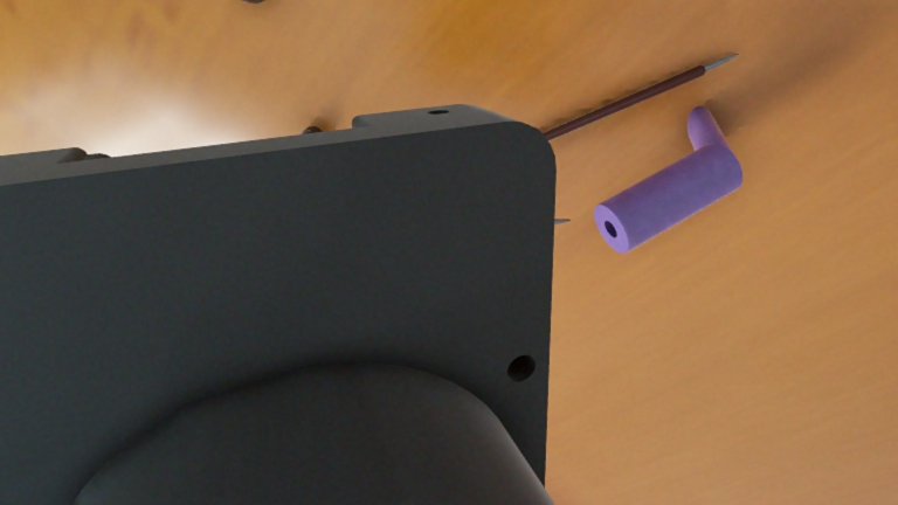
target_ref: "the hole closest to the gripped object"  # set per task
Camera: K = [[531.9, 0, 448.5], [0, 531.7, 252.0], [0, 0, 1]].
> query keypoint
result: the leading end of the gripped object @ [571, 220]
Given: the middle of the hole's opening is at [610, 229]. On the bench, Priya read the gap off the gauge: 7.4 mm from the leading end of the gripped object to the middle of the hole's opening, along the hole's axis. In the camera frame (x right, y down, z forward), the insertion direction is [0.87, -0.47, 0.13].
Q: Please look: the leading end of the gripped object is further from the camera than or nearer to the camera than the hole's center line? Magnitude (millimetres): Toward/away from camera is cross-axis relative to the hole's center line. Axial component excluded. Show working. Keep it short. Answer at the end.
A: Leading end at [571, 220], hole at [610, 229]
Gap along the axis ≈ 7.4 mm
Pushed straight in, it lands at [590, 209]
Its miss has a component of 7.3 px further from the camera
Scale that way ≈ 1.29 px/mm
Offset = 7.3 / 1.29 = 5.7 mm
Answer: Further, 5.7 mm
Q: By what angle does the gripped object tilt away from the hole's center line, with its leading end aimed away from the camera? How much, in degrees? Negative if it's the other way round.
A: 6
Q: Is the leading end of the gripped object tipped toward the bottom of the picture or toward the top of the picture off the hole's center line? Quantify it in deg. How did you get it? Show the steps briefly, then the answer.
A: Leading end at [571, 220]
10 mm back along its center line: [541, 223]
If it were straight, that would be at [544, 234]
The difference has a component of 11.3 px toward the top of the picture
At about 3.17 px/mm, that's 11.3 / 3.17 = 3.6 mm
Its tail end leans asin(3.6 / 10) = 21° that way, so its leading end points toward the bottom of the picture
Answer: Down, 21 degrees
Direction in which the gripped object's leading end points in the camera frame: [0.98, -0.12, 0.19]
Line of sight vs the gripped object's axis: 66 degrees
